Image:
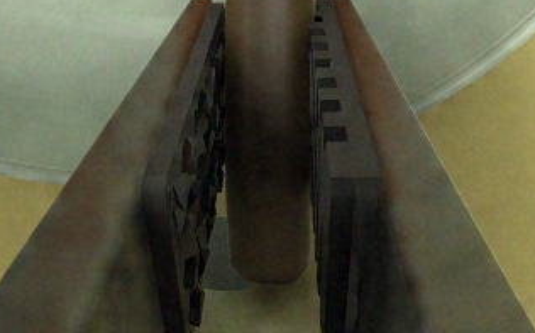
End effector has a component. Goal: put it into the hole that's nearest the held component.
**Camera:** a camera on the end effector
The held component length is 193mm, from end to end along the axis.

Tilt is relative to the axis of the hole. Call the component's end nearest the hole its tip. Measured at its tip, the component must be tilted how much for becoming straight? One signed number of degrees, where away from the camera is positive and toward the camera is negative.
+5°

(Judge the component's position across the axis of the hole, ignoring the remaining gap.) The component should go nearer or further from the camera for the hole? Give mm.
Further, 5.3 mm.

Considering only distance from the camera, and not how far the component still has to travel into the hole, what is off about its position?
It is too close to the camera

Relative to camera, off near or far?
Near

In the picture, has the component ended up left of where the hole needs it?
No
